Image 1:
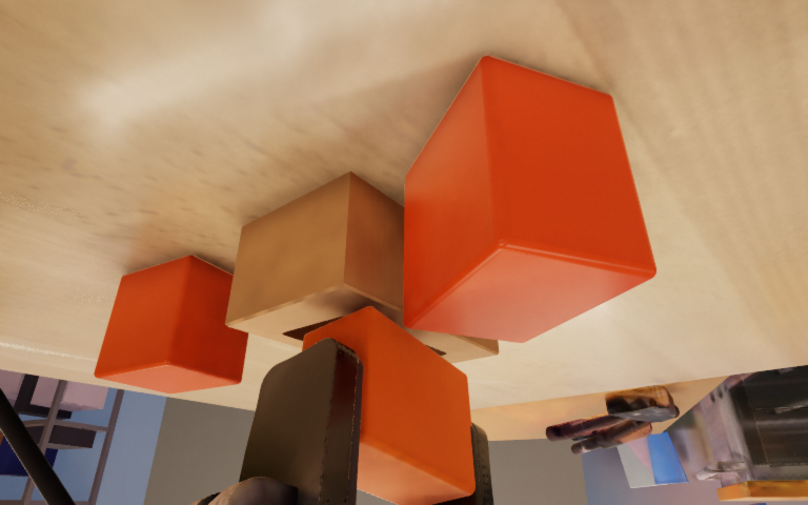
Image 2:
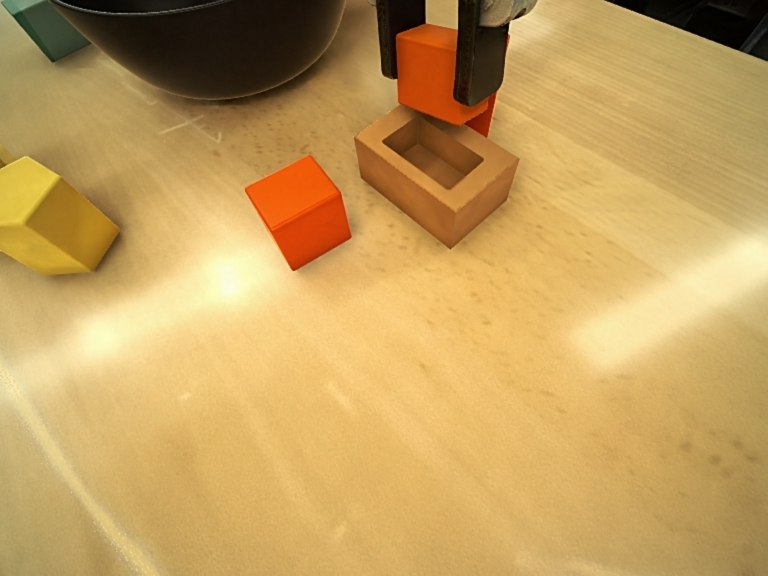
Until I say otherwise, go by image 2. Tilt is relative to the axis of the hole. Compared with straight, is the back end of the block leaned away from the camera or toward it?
Away from the camera
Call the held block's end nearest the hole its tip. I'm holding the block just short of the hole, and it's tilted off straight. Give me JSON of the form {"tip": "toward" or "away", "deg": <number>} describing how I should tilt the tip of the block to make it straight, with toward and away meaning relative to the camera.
{"tip": "away", "deg": 15}
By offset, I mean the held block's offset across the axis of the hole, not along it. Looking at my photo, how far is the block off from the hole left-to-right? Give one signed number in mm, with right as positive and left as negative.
+3 mm
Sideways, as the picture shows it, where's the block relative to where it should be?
Too far right
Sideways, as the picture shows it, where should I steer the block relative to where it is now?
Further left
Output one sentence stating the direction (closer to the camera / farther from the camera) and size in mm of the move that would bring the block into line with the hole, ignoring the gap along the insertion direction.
Move it 18 mm closer to the camera.
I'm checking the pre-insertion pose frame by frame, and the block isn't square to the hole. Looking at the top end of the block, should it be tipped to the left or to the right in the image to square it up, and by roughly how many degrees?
To the right, about 3°
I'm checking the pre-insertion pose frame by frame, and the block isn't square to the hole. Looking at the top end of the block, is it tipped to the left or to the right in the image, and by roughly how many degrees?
To the left, about 3°
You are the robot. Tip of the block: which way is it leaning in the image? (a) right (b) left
a
